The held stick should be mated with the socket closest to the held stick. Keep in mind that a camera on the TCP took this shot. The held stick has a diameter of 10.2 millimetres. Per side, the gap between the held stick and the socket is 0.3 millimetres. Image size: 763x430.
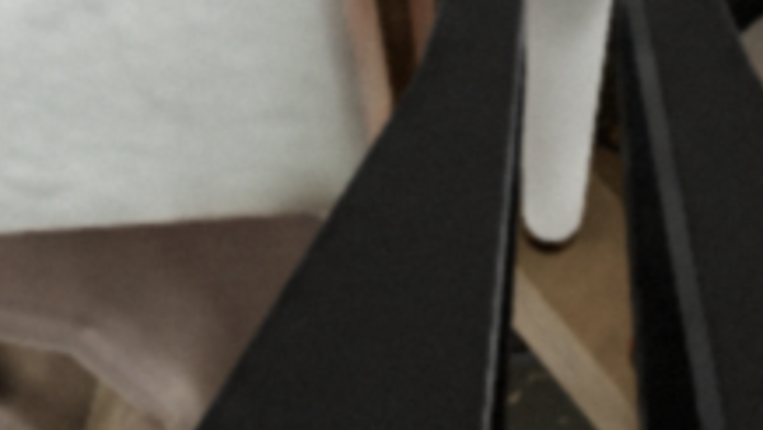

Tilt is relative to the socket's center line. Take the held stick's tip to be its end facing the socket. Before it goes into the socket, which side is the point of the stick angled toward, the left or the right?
It's angled toward the right.

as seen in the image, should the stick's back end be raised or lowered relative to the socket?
it should be lowered.

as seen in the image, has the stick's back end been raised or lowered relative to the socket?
it's been raised.

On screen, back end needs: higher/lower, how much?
Lower, 3°
